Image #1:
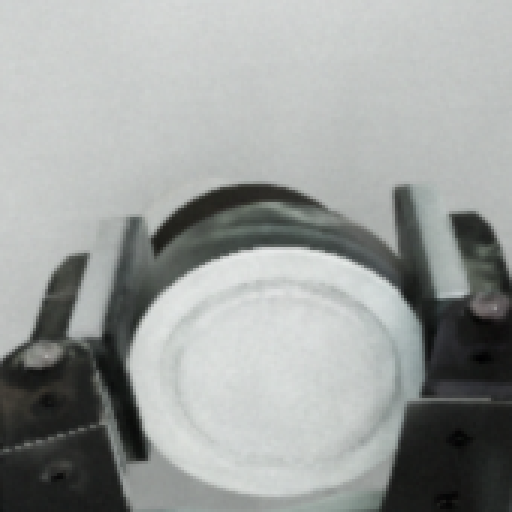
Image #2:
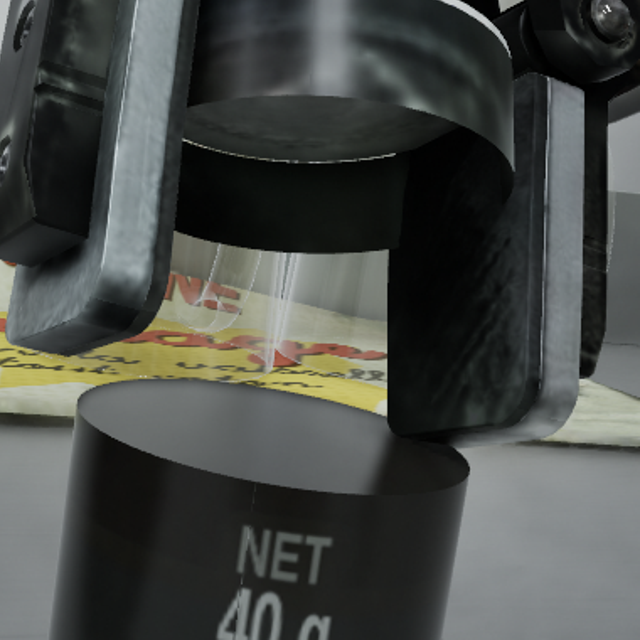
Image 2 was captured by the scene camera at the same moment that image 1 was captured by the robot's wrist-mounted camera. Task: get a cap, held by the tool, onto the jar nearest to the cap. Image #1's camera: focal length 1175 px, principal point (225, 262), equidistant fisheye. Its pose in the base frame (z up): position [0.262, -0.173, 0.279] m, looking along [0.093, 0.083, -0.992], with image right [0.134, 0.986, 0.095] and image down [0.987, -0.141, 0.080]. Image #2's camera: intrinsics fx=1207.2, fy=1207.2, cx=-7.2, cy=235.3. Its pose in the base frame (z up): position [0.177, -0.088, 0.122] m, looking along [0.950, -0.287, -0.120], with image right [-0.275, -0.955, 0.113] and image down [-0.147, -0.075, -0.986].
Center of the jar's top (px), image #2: (266, 427)
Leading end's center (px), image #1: (275, 329)
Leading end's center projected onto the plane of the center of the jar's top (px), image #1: (254, 307)
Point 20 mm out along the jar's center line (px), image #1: (269, 323)
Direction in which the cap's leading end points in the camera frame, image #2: [-0.13, 0.93, -0.34]

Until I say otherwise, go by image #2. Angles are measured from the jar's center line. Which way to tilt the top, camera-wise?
Toward the camera.

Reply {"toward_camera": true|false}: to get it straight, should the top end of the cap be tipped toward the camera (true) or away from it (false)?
{"toward_camera": true}

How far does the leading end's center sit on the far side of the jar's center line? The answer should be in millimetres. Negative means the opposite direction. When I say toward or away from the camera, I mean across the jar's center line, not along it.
0.1
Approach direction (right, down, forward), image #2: [-0.11, 0.99, 0.12]
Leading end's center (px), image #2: (300, 185)
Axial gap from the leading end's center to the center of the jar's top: 25.7 mm

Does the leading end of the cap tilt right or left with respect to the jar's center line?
Right
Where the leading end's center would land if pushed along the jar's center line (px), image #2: (265, 427)
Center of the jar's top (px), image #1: (253, 306)

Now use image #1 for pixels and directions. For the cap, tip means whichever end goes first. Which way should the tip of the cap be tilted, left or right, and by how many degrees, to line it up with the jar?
Left, 5 degrees

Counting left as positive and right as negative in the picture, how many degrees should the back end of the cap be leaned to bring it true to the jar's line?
-5°
